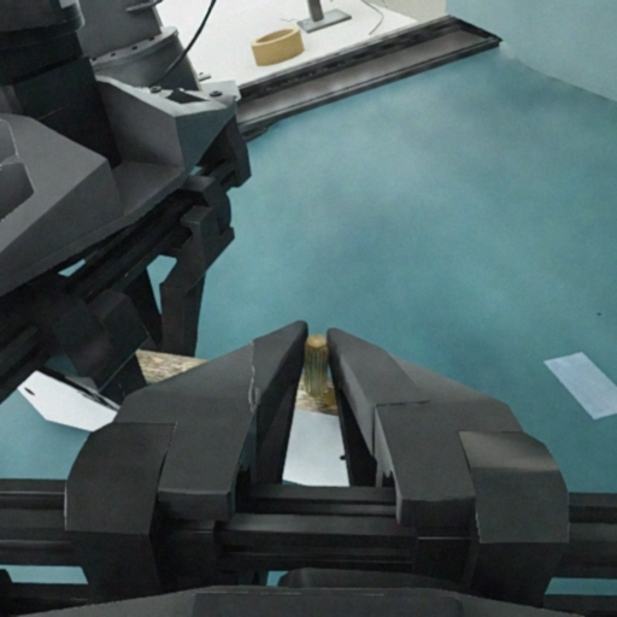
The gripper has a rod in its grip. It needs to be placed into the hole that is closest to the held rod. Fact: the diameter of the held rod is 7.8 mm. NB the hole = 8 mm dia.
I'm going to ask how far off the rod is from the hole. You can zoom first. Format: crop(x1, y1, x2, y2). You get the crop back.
crop(260, 290, 390, 420)
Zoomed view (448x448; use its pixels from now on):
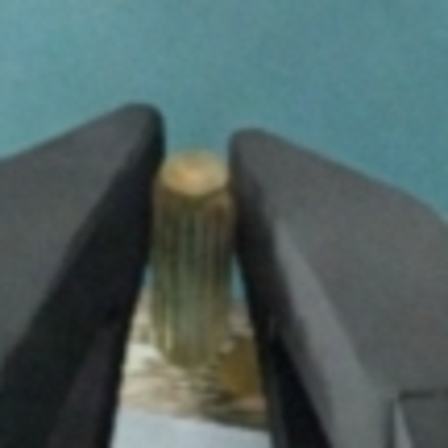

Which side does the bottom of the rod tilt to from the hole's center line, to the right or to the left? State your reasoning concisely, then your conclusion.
Bottom at [188, 348]
20 mm back along its center line: [194, 207]
If it were straight, that would be at [135, 207]
The difference has a component of 55.6 px to the right
At about 10.79 px/mm, that's 55.6 / 10.79 = 5.2 mm
Its tail end leans asin(5.2 / 20) = 15° that way, so its bottom points to the left
Answer: Left

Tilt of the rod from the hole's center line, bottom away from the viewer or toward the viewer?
Away

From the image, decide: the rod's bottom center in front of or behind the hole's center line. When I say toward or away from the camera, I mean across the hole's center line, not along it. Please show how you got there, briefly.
Bottom at [188, 348], hole at [258, 365]
Gap along the axis ≈ 1.5 mm
Pushed straight in, it lands at [192, 358]
Its miss has a component of 28.9 px away from the viewer
Scale that way ≈ 7.45 px/mm
Offset = 28.9 / 7.45 = 3.9 mm
Answer: Behind

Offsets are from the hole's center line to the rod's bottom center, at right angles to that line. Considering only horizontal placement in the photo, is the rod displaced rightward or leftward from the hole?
It's displaced leftward.

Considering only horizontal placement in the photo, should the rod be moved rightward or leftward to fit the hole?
It should be moved rightward.
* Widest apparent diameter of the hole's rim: 82 px
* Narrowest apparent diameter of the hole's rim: 61 px
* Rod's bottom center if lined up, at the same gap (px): [254, 355]
